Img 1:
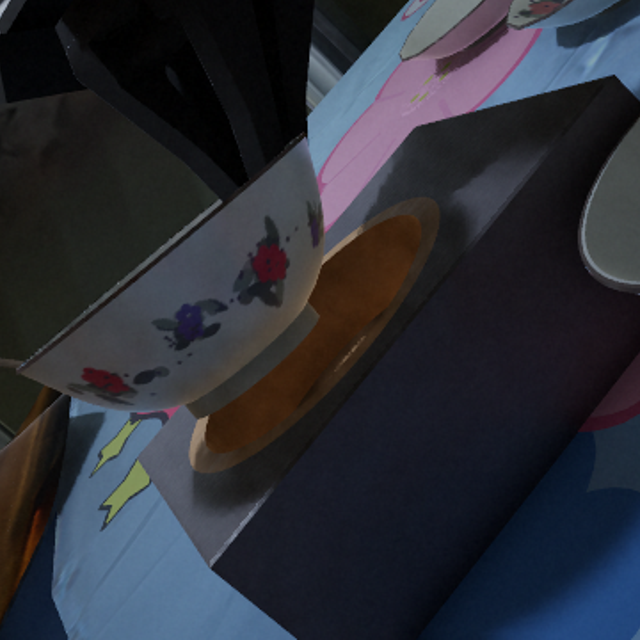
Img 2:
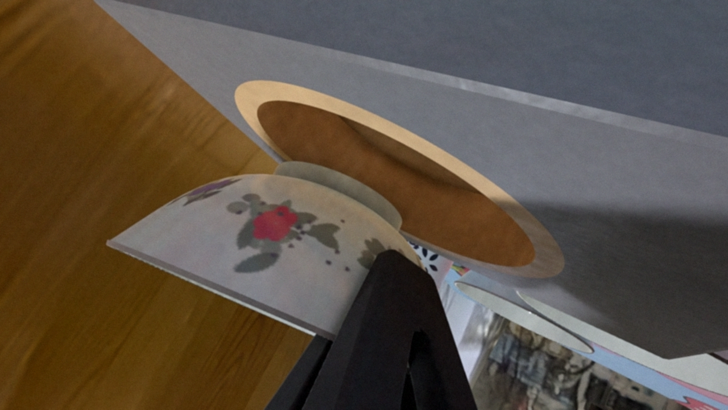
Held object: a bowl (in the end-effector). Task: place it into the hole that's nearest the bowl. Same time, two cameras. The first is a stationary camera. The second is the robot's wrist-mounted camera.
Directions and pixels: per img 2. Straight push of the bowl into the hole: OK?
No. Tilt the bowl's rear end 6 degrees left and 9 degrees away from the camera, pivoting on its leading end. Shift the bowl 11.3 mm right and 12.2 mm towards the camera. Then slide it straight in.

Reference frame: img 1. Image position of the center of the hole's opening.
(308, 330)

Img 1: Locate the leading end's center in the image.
(256, 365)

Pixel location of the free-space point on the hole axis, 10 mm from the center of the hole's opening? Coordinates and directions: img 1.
(280, 304)

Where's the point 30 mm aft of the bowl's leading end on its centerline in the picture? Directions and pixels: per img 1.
(179, 272)

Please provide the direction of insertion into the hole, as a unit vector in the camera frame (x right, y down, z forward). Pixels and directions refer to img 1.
[0.73, 0.65, 0.20]

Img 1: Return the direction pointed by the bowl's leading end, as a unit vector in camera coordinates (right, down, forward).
[0.64, 0.77, 0.09]

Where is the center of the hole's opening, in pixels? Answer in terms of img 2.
(387, 194)

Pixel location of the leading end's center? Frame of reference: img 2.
(338, 199)

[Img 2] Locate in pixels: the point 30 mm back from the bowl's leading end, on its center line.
(294, 295)

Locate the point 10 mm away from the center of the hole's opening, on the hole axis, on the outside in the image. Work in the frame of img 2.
(369, 227)

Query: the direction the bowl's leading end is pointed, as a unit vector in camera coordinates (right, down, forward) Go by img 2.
[0.37, -0.87, 0.33]

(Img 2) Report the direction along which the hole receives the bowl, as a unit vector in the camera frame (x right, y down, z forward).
[0.48, -0.86, 0.18]

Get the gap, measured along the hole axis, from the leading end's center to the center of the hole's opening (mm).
5.8 mm

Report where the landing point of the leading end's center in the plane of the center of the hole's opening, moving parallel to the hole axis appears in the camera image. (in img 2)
(347, 182)

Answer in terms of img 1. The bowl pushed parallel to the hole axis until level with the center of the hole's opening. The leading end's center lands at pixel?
(273, 380)
